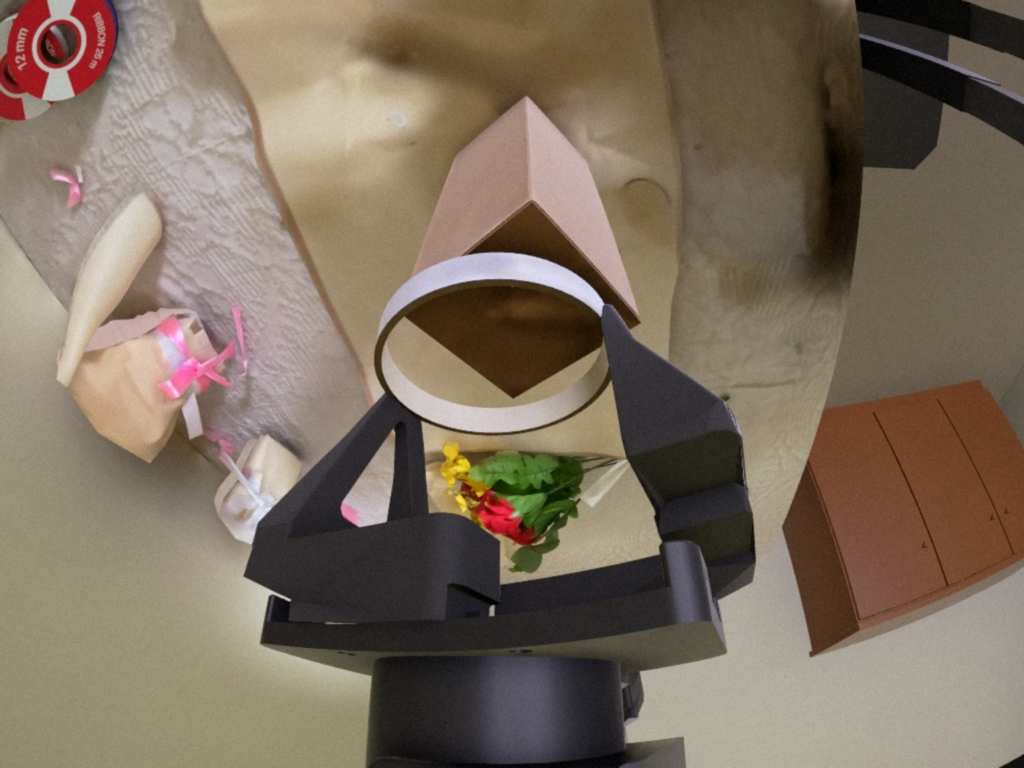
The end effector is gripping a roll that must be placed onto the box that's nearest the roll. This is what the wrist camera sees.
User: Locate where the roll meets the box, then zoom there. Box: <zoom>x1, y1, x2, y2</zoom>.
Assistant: <zoom>330, 0, 860, 530</zoom>
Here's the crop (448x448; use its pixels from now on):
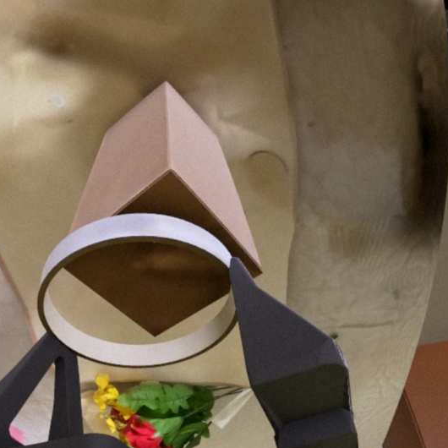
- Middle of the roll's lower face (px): (139, 293)
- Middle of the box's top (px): (161, 267)
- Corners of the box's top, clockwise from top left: (57, 264), (171, 169), (264, 273), (154, 337)
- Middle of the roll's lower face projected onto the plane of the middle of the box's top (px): (140, 278)
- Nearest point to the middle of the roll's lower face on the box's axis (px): (161, 281)

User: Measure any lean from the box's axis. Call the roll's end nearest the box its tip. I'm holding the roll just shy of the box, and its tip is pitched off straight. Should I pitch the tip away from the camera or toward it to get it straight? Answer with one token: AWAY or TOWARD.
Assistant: AWAY

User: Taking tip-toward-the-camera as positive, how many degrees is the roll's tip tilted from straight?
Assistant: 6 degrees

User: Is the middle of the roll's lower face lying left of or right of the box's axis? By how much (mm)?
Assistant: Left, 8.7 mm

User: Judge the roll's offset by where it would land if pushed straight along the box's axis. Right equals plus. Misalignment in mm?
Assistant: -8.7 mm

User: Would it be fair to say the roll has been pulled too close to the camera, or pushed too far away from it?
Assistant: pushed

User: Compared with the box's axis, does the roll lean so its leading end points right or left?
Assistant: Left

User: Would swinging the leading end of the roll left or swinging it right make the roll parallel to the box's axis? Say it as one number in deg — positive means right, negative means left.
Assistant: 3
